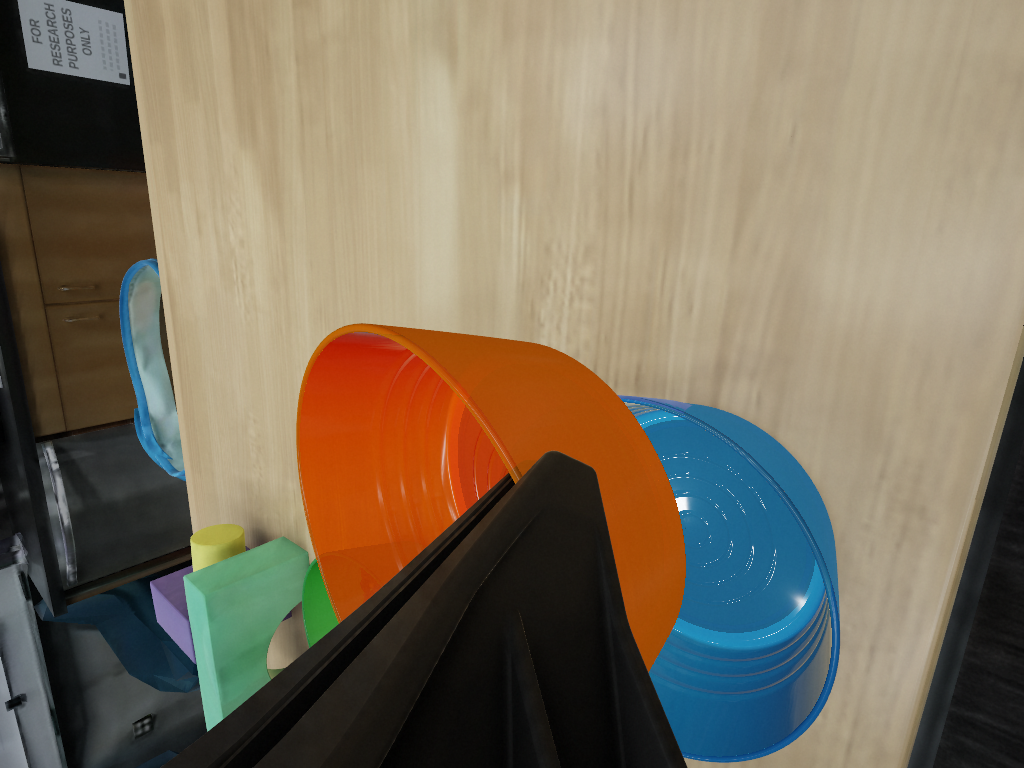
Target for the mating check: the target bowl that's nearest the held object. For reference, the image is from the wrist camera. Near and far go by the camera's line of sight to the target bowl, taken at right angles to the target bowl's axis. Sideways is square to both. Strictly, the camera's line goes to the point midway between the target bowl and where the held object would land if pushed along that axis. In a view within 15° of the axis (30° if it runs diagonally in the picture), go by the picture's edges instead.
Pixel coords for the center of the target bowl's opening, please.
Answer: (631, 578)
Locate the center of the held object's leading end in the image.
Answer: (545, 503)
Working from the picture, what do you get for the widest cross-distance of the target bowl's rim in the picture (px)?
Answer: 397 px
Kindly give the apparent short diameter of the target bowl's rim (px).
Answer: 280 px
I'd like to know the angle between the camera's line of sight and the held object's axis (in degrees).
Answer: 53 deg
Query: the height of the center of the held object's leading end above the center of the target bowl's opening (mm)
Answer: 26 mm
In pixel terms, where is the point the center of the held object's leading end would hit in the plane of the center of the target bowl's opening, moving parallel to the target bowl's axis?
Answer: (596, 476)
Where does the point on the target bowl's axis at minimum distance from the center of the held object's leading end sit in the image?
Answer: (584, 617)
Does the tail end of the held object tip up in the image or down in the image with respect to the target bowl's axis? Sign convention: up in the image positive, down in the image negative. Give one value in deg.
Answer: 3
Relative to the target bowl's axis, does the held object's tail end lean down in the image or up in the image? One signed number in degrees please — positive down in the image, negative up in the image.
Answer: -3
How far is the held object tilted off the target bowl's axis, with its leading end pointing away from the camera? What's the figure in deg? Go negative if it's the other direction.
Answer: -8
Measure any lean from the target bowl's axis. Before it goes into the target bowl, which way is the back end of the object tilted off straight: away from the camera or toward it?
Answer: The back end is tilted 8° away from the camera.
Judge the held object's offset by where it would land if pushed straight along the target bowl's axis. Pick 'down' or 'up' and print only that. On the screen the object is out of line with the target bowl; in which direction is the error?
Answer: up
